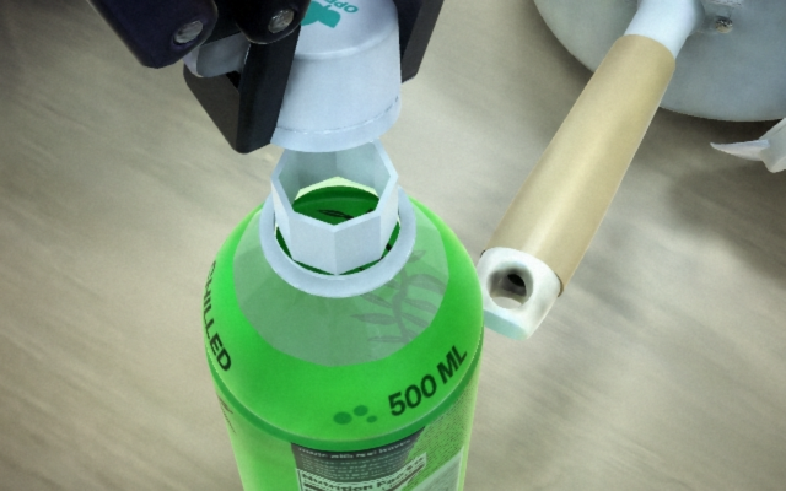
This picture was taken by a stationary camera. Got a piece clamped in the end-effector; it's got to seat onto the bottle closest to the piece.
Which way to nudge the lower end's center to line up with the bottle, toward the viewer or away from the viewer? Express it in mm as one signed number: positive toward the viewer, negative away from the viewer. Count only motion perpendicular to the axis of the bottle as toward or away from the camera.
10

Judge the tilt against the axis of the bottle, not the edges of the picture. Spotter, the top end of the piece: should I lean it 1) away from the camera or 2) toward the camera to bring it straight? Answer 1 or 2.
2

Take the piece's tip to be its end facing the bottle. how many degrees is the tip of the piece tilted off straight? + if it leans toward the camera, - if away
+21°

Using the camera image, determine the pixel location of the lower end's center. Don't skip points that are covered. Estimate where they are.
(323, 107)

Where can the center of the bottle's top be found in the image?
(334, 176)

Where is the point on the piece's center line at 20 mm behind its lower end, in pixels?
(316, 15)

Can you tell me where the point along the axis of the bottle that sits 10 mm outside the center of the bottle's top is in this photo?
(333, 147)

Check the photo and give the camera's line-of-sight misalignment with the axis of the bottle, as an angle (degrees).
33 degrees

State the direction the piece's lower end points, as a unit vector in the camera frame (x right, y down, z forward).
[0.03, 0.77, 0.64]

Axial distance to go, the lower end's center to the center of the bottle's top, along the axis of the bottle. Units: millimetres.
10 mm

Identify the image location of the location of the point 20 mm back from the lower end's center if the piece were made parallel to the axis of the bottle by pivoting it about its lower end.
(318, 42)

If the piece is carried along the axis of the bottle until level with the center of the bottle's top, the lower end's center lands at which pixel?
(324, 136)

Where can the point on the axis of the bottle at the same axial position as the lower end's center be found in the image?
(333, 148)
